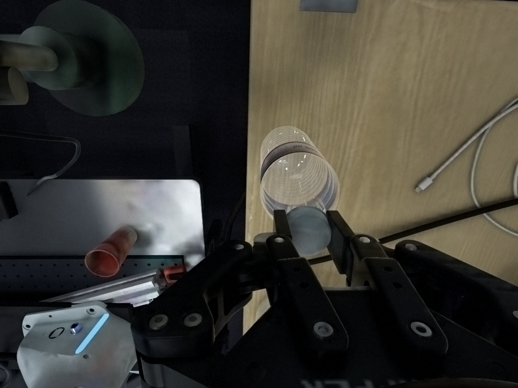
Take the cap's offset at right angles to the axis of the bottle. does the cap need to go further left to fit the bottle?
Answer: no
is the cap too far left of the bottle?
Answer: yes
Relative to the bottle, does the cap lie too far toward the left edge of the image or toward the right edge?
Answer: It lies too far toward the left edge.
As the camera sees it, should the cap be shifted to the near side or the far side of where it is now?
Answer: the far side
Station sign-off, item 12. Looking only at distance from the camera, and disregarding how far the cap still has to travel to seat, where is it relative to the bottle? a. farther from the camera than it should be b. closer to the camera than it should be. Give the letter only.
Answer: b
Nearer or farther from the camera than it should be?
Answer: nearer
